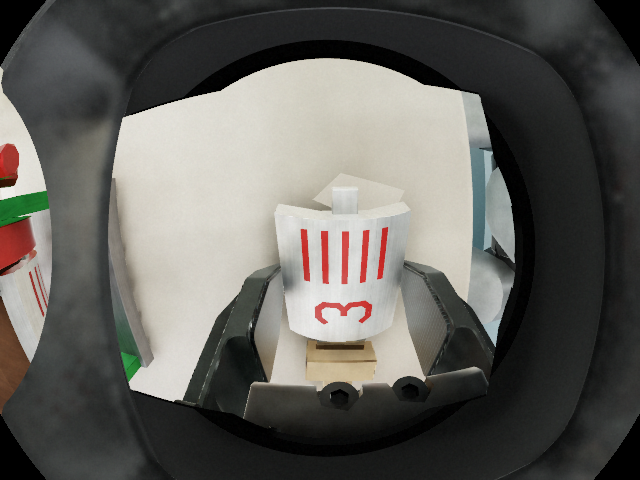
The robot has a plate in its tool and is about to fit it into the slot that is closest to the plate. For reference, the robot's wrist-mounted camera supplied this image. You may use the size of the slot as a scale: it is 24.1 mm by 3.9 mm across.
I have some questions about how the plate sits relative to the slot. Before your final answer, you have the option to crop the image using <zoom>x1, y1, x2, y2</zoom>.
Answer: <zoom>230, 200, 450, 420</zoom>
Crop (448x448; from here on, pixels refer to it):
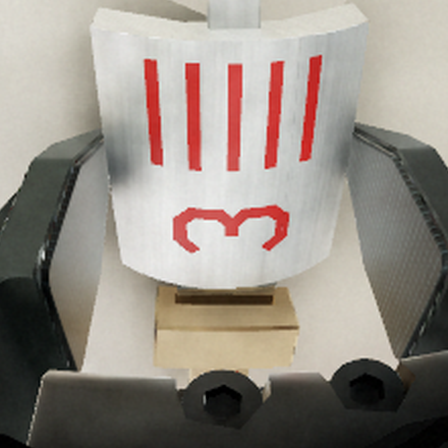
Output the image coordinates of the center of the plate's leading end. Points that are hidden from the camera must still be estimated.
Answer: (226, 289)
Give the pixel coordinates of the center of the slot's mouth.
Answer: (225, 299)
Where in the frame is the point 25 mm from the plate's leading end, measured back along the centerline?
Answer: (229, 216)
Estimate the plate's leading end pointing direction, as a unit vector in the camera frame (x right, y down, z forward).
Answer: [0.03, 0.89, 0.46]
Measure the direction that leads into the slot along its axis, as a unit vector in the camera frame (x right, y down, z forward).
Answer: [-0.04, 0.97, 0.25]
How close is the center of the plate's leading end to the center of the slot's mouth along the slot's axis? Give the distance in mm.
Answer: 1.6 mm
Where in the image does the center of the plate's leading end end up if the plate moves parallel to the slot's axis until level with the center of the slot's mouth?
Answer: (225, 294)
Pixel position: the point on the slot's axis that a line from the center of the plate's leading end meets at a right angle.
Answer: (226, 294)
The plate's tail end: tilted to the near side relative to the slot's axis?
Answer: yes
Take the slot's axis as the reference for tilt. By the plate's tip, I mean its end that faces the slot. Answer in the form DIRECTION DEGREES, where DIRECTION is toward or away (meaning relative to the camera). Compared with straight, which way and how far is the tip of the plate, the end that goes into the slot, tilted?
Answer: away 13
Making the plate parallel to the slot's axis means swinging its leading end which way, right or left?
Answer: left
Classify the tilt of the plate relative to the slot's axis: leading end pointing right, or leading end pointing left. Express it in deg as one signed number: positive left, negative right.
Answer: -2
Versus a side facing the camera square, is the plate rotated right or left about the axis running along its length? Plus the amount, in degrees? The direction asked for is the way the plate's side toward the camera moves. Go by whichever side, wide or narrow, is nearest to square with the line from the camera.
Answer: 5 degrees right
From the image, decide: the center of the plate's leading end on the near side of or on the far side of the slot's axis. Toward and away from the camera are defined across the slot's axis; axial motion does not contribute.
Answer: far side
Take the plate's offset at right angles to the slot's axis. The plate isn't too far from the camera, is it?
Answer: Yes, it is.
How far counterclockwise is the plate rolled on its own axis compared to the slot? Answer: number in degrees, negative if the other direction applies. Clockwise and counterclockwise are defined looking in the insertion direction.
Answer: -1
